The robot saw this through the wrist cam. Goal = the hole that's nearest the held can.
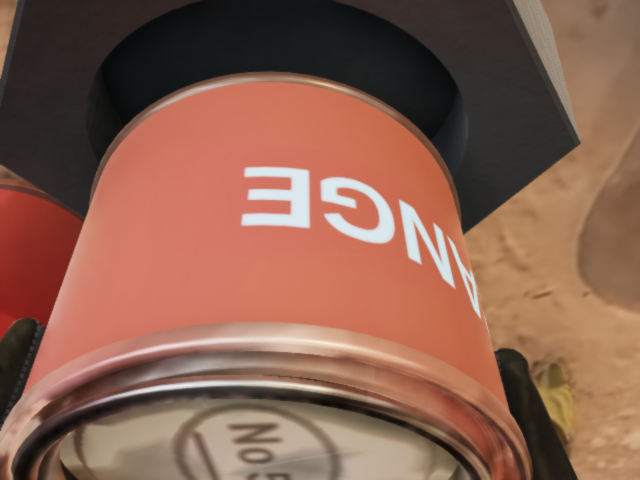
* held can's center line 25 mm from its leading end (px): [271, 322]
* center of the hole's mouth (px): [278, 150]
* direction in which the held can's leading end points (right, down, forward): [0.00, -0.66, 0.75]
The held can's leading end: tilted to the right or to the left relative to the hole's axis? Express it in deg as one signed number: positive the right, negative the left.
0.8
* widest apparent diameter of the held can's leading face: 368 px
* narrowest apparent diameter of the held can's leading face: 284 px
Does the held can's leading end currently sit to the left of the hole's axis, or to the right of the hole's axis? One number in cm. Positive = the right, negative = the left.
0.04
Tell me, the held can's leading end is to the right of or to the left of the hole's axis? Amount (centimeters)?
0.04 cm right
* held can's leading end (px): [277, 236]
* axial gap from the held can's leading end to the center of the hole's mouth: 1.97 cm
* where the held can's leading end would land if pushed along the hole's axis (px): [280, 166]
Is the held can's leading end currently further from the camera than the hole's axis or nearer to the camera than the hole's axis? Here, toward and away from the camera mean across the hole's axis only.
further
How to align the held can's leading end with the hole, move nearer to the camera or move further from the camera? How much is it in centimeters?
0.56 cm nearer
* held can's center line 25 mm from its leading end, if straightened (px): [272, 341]
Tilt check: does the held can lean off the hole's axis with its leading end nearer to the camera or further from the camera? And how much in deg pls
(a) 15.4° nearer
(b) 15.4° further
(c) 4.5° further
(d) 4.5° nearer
b
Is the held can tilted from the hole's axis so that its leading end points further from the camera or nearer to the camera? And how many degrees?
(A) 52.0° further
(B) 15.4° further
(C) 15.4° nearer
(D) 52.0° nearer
B
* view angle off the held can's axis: 41.4°
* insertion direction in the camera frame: [0.00, -0.84, 0.54]
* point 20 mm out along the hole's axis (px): [275, 223]
